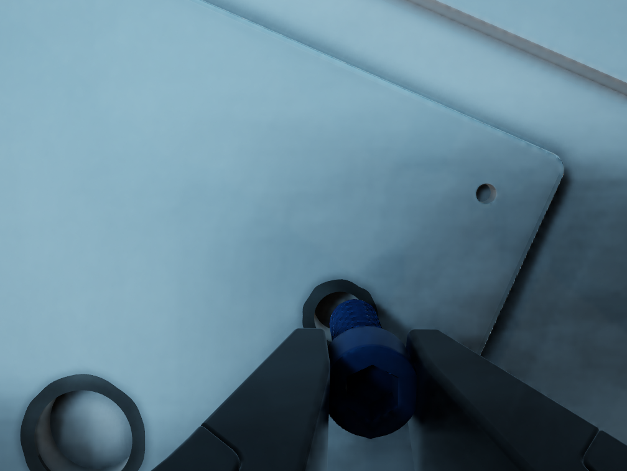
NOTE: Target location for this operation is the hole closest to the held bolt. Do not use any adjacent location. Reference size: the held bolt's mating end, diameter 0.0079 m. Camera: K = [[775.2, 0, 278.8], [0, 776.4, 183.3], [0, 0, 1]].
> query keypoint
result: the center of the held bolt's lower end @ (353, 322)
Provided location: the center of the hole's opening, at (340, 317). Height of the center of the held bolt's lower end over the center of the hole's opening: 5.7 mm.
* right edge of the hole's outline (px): (366, 317)
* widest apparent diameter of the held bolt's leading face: 49 px
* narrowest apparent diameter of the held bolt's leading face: 47 px
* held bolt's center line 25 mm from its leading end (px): (369, 383)
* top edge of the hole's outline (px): (340, 291)
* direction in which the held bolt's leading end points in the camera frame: [0.01, -0.14, 0.99]
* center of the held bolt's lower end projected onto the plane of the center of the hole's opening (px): (352, 314)
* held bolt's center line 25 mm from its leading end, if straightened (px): (363, 365)

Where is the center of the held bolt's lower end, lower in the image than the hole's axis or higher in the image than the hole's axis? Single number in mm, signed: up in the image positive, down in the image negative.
1

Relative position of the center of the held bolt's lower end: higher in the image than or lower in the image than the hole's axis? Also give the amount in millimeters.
higher, 1 mm

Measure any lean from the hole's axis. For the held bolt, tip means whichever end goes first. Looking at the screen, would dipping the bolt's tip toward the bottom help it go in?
Yes

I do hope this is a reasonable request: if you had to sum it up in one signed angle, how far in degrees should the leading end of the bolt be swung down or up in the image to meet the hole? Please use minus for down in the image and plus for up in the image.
-6°

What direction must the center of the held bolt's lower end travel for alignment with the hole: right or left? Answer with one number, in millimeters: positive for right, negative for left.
-2

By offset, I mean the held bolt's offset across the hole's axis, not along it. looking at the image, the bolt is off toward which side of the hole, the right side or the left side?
the right side

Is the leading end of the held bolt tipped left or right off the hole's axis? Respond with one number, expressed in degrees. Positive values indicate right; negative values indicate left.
-2

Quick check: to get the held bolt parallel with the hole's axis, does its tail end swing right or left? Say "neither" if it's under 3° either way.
neither
